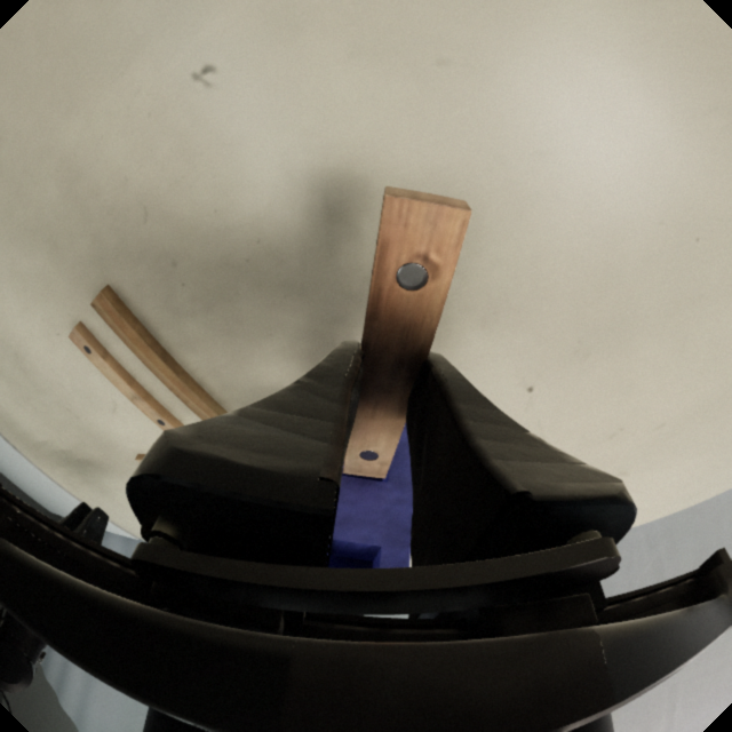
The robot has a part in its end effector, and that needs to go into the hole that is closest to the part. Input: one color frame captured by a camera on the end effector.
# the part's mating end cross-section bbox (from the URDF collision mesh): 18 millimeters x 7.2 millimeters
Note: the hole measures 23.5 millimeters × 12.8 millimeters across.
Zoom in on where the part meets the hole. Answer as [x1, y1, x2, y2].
[280, 370, 430, 520]
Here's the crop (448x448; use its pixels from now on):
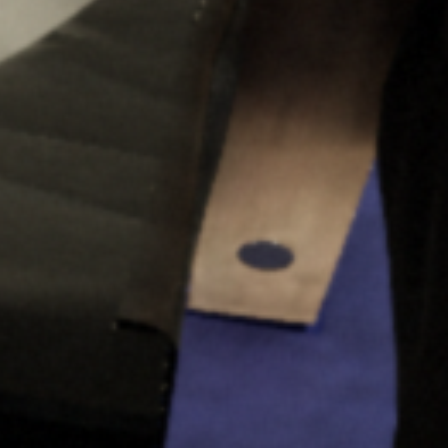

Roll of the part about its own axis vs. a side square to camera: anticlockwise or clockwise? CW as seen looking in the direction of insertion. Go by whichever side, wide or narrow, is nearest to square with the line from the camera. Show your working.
Across its leading end, its midline runs from (189, 286) to (315, 302)
Square to the camera, that would run from (190, 280) to (314, 309)
So it's rolled about 7° anticlockwise
Final answer: anticlockwise

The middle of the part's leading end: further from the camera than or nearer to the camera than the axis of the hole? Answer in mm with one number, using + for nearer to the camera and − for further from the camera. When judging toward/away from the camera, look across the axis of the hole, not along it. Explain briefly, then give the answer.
Leading end at (252, 295), hole at (244, 284)
Gap along the axis ≈ 1.0 mm
Pushed straight in, it lands at (251, 298)
Its miss has a component of 12.5 px nearer to the camera
Scale that way ≈ 6.05 px/mm
Offset = 12.5 / 6.05 = 2.1 mm
Final answer: 2.1

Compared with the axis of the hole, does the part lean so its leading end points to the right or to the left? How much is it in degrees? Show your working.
Leading end at (252, 295)
50 mm back along its center line: (307, 60)
If it were straight, that would be at (305, 58)
The difference has a component of 2.7 px to the right
At about 9.84 px/mm, that's 2.7 / 9.84 = 0.3 mm
Its rear end leans asin(0.3 / 50) = 0° that way
Final answer: 0 deg
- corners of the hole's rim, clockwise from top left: (169, 234), (329, 259), (322, 335), (154, 309)
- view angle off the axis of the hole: 30 deg
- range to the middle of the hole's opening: 14.7 cm
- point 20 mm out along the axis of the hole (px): (260, 207)
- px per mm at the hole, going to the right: 7.1
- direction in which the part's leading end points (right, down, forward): [-0.12, 0.71, 0.69]
